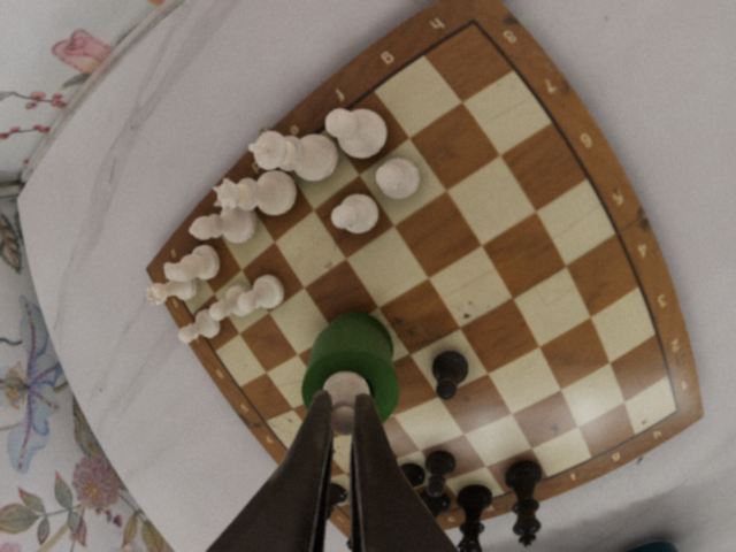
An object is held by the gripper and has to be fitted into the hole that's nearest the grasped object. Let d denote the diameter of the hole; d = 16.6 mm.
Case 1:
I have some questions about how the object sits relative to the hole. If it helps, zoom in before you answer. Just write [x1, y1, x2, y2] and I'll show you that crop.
[260, 320, 400, 460]
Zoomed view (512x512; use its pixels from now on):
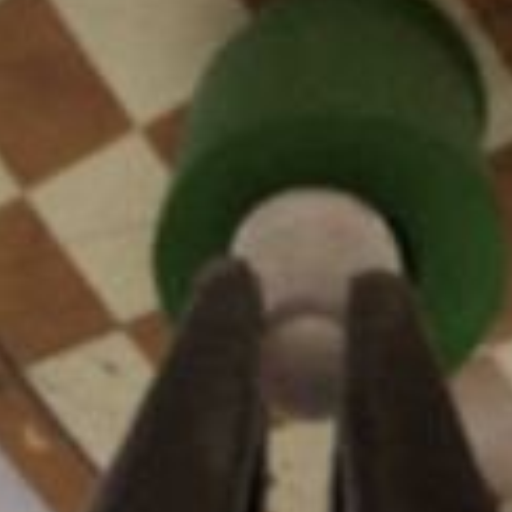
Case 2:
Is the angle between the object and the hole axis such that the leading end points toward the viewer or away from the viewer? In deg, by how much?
Away, 4°
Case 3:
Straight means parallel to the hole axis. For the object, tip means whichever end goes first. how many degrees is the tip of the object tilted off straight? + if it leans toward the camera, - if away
-4°
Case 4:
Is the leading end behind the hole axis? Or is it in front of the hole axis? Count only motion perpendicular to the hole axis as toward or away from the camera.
In front
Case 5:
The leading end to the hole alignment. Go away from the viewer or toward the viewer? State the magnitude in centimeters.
Away, 0.17 cm
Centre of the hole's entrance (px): (331, 275)
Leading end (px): (314, 264)
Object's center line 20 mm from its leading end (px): (309, 373)
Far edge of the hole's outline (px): (329, 347)
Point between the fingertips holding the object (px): (313, 307)
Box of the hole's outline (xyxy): [243, 197, 418, 347]
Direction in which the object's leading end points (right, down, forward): [-0.04, -0.12, 0.99]
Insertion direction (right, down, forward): [-0.04, -0.18, 0.98]
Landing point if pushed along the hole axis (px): (314, 258)
